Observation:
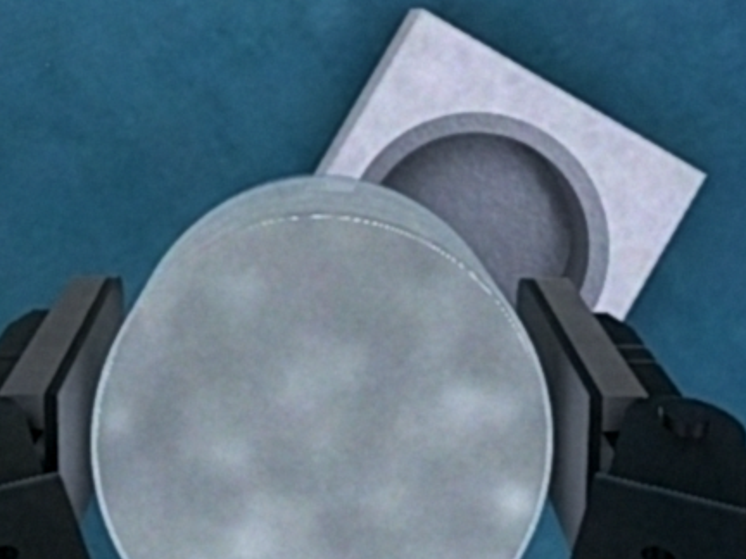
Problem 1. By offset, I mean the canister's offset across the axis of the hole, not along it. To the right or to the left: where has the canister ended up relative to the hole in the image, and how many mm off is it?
To the left, 39 mm
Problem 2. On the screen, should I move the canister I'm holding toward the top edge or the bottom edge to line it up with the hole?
bottom
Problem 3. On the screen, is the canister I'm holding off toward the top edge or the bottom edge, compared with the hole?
top
